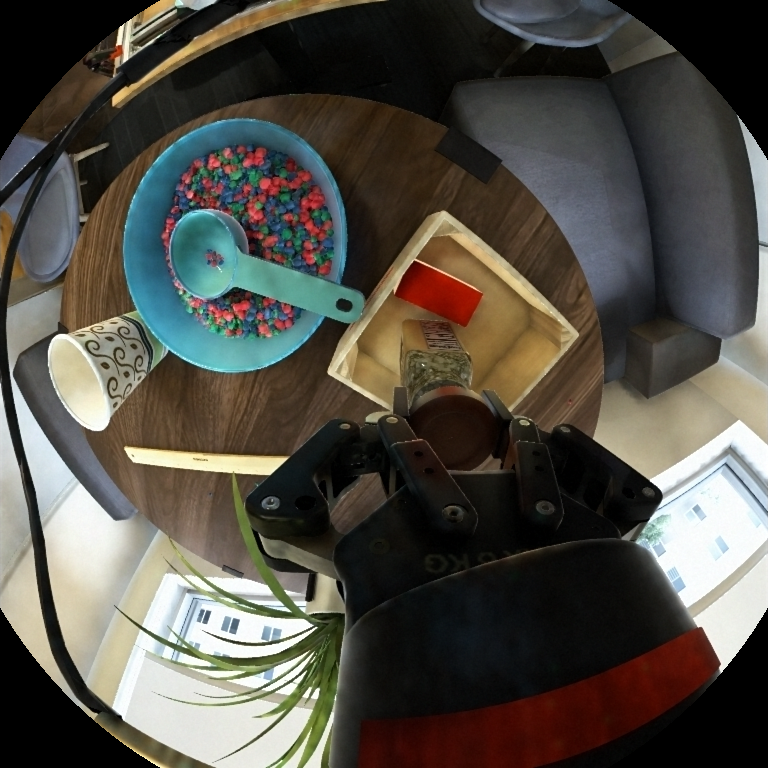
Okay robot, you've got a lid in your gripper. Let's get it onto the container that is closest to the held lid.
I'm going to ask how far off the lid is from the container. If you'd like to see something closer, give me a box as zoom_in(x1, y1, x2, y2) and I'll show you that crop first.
zoom_in(360, 320, 520, 480)
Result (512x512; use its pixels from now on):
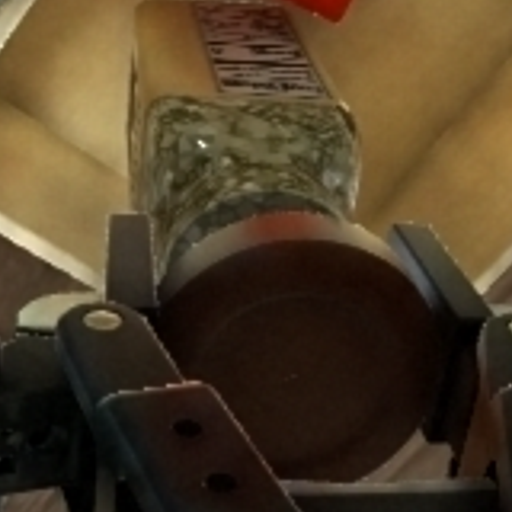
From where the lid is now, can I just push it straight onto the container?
No. Swing the lid's back end 8 deg to the far side, pivoting on its leading end. Shift the lid 2.0 mm to the far side. Then slide it straight on.
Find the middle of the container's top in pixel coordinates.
x=262, y=280
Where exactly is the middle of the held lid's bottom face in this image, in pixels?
x=283, y=346
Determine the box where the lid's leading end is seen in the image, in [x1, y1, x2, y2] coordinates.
[138, 211, 424, 462]
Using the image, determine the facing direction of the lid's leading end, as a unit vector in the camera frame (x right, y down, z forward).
[0.06, -0.36, 0.93]
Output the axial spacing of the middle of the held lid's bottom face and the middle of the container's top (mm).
21.7 mm
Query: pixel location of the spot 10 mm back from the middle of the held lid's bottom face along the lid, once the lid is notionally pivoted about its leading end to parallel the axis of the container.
x=294, y=386
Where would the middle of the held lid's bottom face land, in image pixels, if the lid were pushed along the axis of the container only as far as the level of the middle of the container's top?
x=263, y=270
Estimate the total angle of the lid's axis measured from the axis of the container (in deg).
8 deg
